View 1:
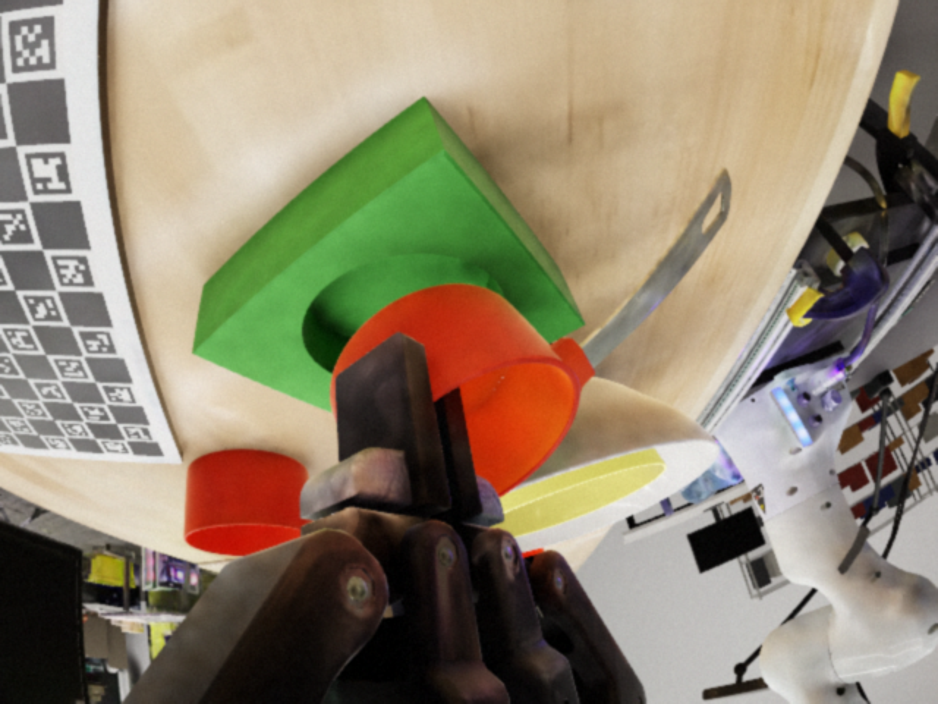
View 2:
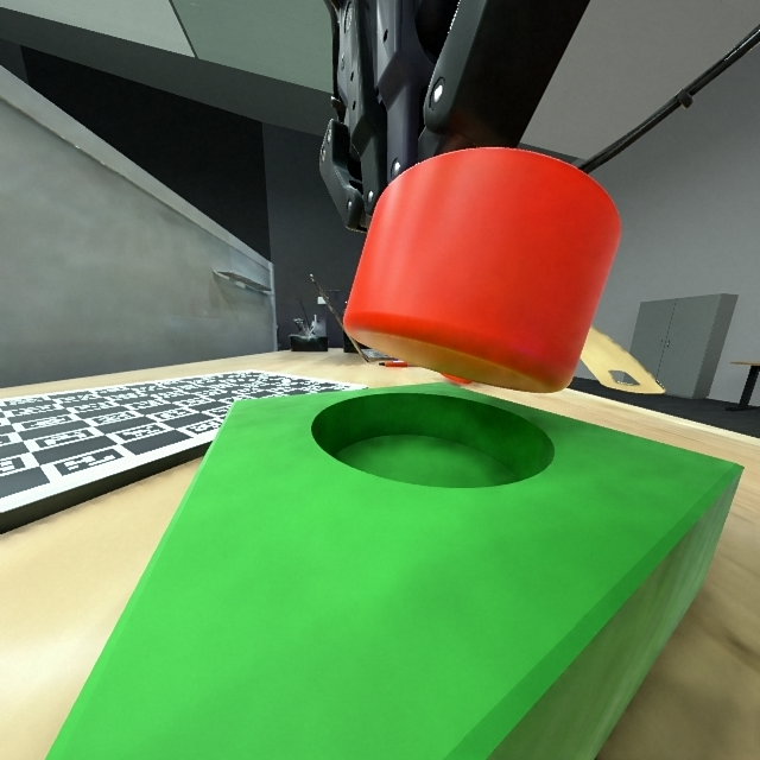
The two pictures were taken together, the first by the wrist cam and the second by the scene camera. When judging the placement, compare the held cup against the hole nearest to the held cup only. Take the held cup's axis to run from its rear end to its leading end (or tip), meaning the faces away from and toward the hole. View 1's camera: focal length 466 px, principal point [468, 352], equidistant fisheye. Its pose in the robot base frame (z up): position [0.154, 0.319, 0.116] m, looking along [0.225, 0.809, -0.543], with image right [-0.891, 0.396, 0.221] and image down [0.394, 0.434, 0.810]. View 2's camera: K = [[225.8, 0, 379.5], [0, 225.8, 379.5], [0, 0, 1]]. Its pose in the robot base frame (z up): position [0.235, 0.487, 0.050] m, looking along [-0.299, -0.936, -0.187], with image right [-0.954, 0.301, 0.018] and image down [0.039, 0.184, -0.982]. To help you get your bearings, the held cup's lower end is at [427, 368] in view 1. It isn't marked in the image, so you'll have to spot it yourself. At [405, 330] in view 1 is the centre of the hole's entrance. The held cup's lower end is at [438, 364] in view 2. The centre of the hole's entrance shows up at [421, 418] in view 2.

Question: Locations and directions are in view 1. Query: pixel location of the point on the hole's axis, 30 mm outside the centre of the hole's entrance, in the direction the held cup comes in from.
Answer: [421, 413]
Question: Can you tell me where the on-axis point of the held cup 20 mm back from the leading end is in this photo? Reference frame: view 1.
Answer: [458, 415]
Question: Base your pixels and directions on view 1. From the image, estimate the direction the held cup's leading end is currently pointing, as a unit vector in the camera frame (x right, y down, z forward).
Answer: [-0.48, -0.61, 0.64]
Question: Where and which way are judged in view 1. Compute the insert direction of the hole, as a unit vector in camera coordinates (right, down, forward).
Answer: [-0.22, -0.81, 0.54]
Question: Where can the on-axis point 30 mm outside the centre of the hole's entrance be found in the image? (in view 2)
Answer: [427, 318]
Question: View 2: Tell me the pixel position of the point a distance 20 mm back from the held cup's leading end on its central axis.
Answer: [459, 301]
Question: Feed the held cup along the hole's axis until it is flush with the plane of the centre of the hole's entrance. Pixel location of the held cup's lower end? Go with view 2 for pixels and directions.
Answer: [435, 417]
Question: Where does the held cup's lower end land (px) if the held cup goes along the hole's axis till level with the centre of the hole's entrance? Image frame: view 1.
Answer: [418, 324]
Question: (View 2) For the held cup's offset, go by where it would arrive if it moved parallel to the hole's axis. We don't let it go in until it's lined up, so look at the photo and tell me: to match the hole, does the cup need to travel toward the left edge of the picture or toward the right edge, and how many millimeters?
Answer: Toward the left edge, 4.0 mm
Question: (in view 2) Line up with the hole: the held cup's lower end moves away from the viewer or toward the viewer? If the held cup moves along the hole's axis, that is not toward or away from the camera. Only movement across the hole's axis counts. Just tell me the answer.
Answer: Toward
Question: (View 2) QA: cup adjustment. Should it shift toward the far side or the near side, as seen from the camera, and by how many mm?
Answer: Near side, 2.0 mm
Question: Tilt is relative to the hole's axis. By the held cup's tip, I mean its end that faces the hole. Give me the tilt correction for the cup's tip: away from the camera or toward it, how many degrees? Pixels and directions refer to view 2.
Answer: Away from the camera, 13°
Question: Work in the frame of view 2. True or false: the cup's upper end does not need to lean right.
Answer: true
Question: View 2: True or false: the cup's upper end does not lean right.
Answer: false
